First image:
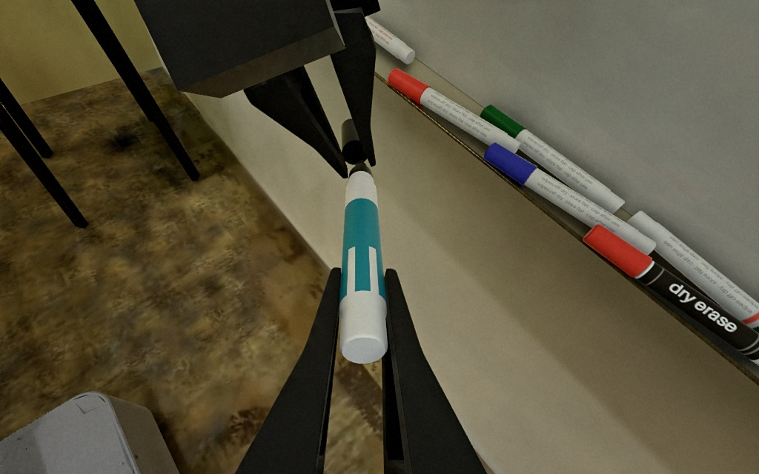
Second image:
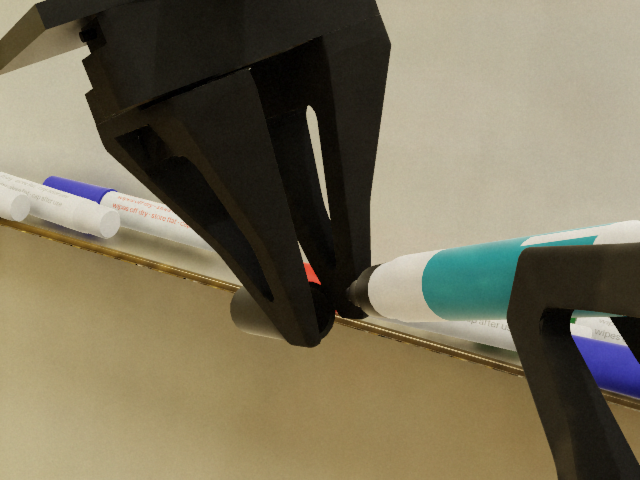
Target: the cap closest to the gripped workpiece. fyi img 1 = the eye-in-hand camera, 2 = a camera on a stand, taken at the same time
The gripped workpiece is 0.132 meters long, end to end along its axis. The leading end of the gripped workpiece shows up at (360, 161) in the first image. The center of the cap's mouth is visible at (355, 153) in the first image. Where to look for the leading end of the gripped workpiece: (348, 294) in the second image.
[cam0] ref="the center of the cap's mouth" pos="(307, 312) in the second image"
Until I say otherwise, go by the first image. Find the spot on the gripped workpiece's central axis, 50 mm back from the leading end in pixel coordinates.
(361, 205)
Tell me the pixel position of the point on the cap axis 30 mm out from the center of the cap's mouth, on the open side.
(359, 176)
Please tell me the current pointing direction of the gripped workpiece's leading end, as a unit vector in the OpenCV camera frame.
[-0.05, -0.60, 0.80]
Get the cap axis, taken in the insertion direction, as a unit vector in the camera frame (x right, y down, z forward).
[-0.12, -0.64, 0.76]
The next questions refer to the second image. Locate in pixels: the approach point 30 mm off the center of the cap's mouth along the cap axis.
(358, 316)
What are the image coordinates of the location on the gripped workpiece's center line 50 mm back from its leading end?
(439, 285)
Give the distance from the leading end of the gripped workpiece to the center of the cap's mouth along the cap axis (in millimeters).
22.0 mm
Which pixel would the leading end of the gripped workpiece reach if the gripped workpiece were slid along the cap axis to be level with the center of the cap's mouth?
(311, 292)
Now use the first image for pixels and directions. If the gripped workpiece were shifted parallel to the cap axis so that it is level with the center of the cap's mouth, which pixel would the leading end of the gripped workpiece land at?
(357, 145)
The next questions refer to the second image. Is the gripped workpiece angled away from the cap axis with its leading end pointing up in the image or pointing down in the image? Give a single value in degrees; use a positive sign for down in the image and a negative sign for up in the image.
+3
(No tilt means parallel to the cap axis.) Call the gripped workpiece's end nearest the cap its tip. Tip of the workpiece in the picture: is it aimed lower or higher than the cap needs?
lower
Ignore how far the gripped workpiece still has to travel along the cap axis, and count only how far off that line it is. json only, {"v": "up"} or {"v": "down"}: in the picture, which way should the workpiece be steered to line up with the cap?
{"v": "down"}
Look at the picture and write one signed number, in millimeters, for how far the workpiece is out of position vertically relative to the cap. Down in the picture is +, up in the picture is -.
-5.7 mm
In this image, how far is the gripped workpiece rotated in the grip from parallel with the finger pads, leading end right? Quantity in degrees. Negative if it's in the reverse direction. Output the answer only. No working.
-1
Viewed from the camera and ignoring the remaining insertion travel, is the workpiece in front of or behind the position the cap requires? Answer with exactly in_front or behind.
behind
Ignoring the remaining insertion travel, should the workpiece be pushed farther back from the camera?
No.
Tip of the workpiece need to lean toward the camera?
Yes
